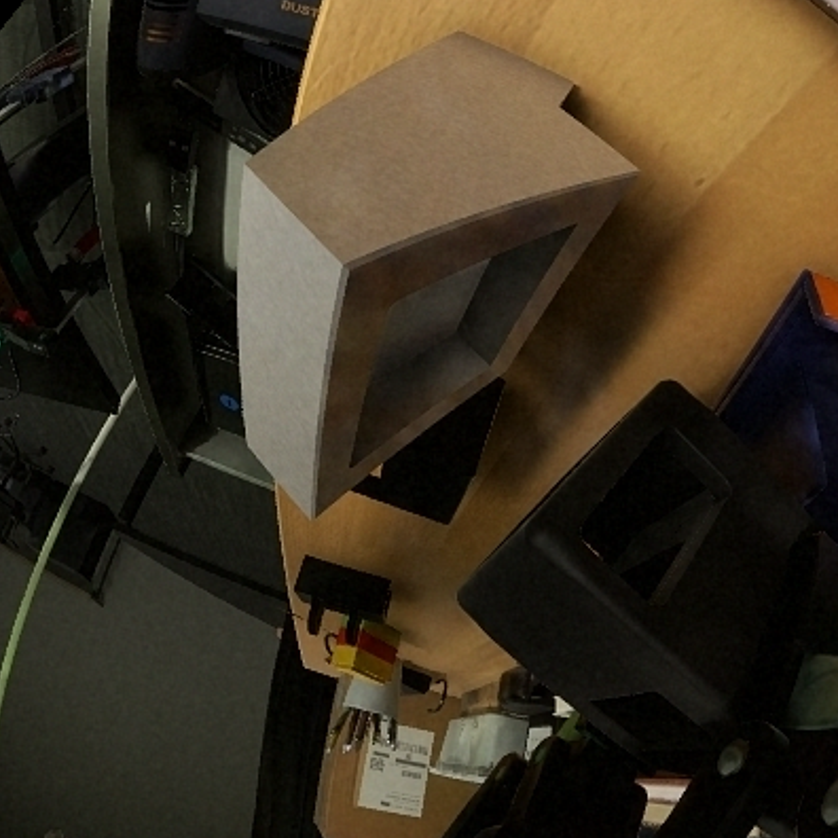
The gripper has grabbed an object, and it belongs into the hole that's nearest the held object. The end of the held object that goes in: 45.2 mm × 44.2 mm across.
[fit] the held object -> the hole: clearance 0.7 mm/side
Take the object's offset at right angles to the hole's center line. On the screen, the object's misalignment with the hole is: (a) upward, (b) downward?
(b) downward

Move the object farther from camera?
No

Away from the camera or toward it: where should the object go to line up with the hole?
Toward it
